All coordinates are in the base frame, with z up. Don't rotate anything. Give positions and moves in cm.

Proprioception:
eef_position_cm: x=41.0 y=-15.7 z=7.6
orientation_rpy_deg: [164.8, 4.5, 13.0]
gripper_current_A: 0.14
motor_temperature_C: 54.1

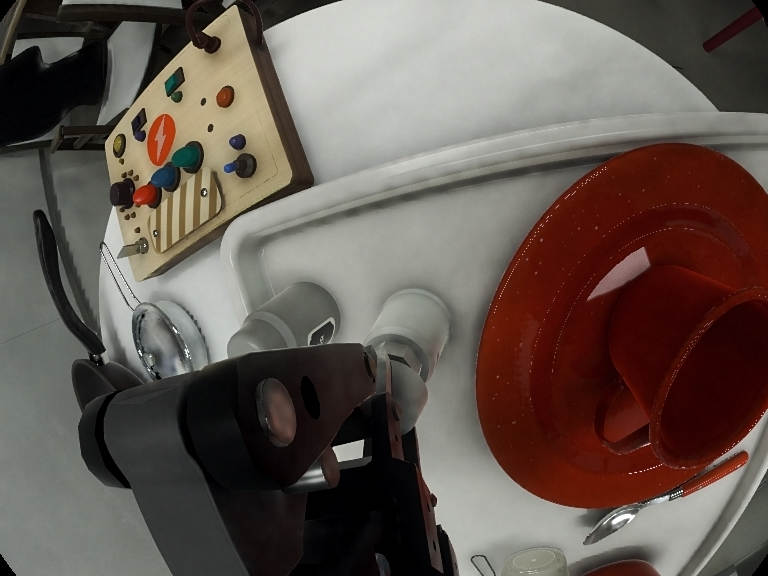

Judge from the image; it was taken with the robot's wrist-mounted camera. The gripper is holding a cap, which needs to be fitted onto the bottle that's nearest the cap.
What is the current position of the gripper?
x=41.0 y=-15.7 z=7.6
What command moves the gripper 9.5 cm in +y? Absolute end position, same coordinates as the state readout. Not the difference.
x=41.0 y=-6.2 z=7.6
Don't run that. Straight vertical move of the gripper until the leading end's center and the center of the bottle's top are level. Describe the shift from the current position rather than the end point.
x=0.0 y=0.0 z=-0.3
